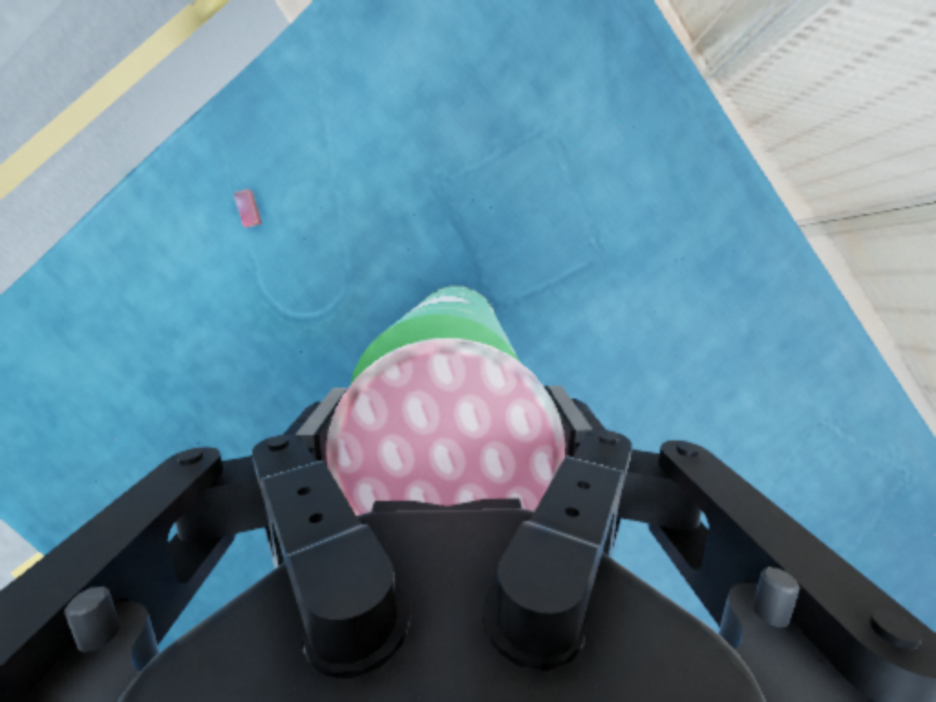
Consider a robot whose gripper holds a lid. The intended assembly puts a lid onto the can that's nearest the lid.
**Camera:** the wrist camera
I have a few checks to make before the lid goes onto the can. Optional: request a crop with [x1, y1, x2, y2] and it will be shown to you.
[220, 290, 570, 640]
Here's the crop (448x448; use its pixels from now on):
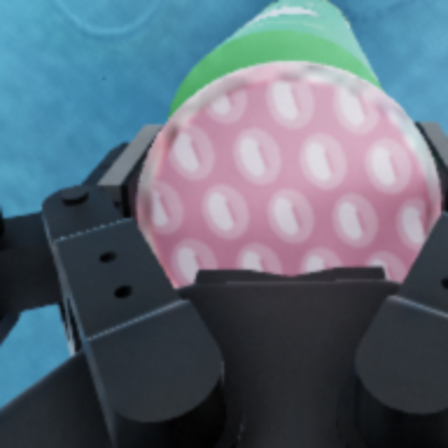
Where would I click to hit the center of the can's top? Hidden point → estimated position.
(281, 146)
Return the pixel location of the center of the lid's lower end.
(291, 208)
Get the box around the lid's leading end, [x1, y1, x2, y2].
[141, 61, 437, 343]
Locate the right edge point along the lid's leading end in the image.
(435, 224)
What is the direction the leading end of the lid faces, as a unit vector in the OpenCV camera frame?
[-0.04, -0.16, 0.99]
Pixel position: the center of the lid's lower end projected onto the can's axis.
(273, 187)
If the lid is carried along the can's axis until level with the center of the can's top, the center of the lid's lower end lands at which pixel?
(295, 163)
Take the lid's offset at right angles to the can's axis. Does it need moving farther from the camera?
No.
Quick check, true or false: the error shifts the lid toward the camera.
False
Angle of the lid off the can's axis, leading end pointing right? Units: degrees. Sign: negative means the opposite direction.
-2
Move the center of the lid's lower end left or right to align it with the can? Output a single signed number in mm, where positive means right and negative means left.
-4.7
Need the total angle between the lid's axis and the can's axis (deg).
2
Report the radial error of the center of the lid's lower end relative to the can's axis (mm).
6.7
